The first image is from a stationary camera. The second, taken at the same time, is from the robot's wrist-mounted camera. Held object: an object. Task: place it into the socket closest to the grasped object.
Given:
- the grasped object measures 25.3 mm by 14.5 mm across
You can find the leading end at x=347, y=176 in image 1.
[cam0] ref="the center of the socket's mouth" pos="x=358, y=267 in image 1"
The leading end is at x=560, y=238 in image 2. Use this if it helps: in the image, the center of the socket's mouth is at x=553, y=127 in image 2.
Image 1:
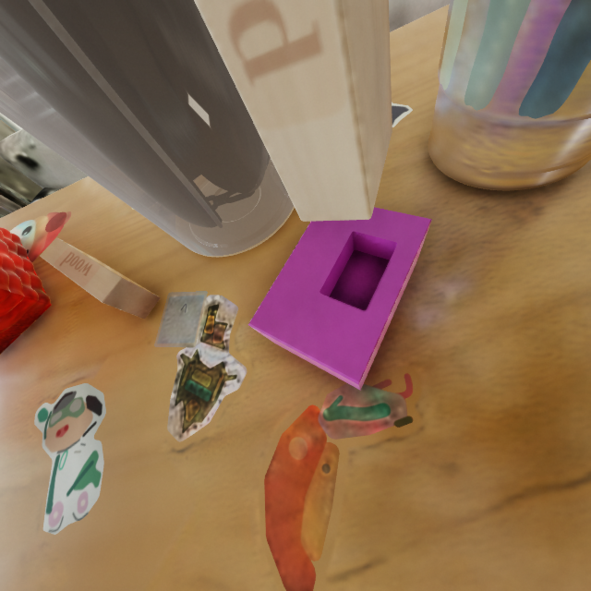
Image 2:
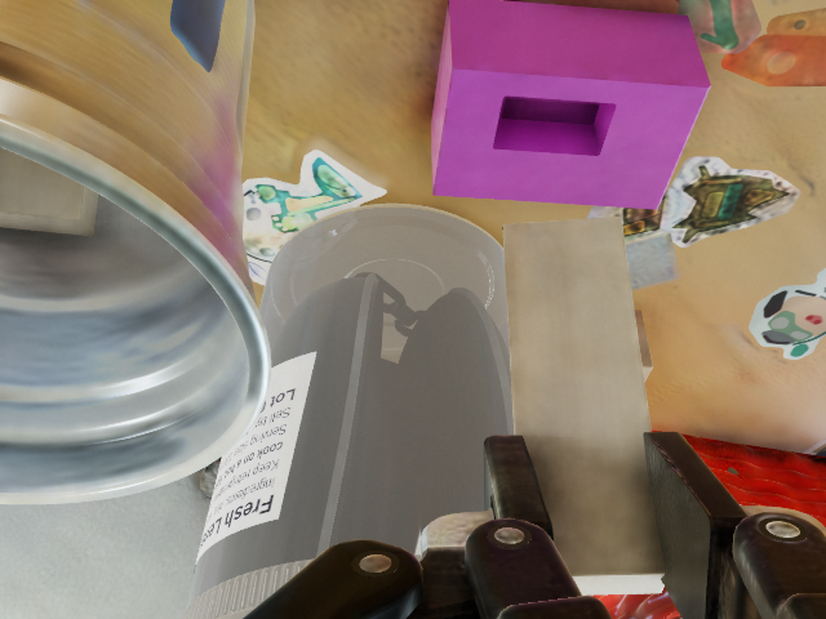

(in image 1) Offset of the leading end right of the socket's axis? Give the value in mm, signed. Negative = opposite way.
-1.2

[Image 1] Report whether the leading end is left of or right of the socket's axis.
left

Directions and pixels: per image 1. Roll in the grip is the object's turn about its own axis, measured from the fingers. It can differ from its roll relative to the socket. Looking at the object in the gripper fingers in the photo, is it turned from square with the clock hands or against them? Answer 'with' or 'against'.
against

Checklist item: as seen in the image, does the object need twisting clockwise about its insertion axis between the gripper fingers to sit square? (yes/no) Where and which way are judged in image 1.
Yes

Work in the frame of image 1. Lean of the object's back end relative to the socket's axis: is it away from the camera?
yes

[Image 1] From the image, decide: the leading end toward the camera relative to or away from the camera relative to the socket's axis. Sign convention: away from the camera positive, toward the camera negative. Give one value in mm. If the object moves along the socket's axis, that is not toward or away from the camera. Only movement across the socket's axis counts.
+2.2

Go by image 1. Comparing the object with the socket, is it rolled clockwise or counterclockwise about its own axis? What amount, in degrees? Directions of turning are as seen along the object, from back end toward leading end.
counterclockwise, 12°
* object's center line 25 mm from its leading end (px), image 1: x=312, y=11
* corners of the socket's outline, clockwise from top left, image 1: x=352, y=230, x=398, y=242, x=365, y=311, x=318, y=292
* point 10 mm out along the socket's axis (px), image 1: x=357, y=251
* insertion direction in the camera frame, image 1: [0.26, 0.41, 0.88]
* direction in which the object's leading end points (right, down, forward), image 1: [0.36, 0.45, 0.82]
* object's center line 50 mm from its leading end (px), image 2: x=581, y=450
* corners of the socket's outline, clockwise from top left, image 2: x=503, y=95, x=617, y=103, x=599, y=156, x=492, y=148
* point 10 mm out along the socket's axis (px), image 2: x=557, y=154
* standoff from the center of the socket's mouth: 35.3 mm
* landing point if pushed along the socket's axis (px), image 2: x=545, y=133
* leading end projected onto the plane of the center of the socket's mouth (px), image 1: x=354, y=262
